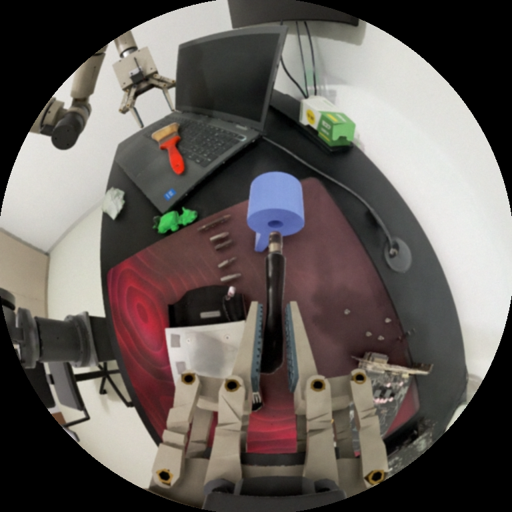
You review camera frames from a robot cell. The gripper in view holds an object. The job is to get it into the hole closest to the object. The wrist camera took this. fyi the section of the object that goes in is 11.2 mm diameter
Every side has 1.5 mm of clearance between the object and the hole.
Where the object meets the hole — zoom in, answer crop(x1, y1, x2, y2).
crop(220, 190, 320, 290)
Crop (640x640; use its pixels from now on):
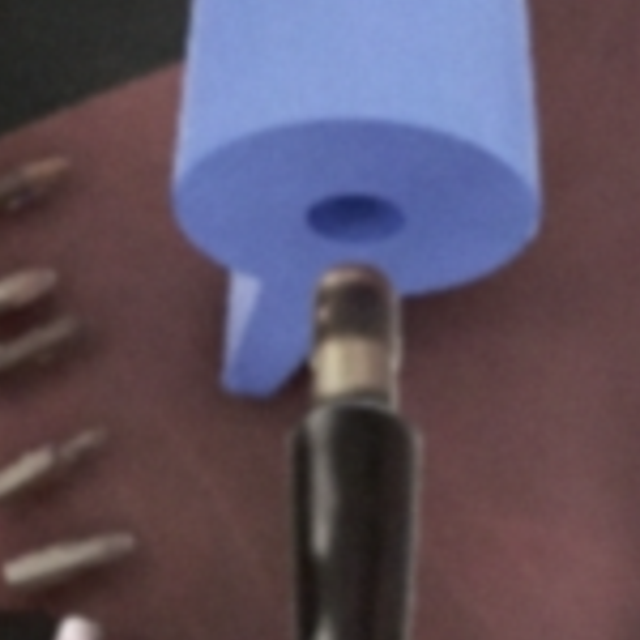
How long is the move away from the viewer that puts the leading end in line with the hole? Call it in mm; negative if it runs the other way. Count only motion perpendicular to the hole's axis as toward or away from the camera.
+3.9
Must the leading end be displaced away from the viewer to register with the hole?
yes
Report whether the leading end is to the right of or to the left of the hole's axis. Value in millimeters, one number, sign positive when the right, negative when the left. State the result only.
+0.1
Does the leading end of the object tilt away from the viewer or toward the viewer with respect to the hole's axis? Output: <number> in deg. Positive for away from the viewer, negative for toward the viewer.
+10
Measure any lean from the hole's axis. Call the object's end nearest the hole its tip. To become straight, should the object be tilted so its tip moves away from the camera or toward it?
It should be tilted so its tip moves toward the camera.
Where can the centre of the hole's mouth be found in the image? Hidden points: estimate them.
(355, 219)
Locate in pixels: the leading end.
(355, 282)
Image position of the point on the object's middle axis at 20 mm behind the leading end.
(353, 415)
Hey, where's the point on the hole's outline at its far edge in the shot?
(355, 243)
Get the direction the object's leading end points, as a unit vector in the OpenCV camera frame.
[0.07, -0.88, 0.47]
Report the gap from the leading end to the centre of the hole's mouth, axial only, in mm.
11.7 mm
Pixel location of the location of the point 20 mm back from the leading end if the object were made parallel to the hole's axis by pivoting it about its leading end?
(350, 426)
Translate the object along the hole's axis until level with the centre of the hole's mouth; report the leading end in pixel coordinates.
(357, 205)
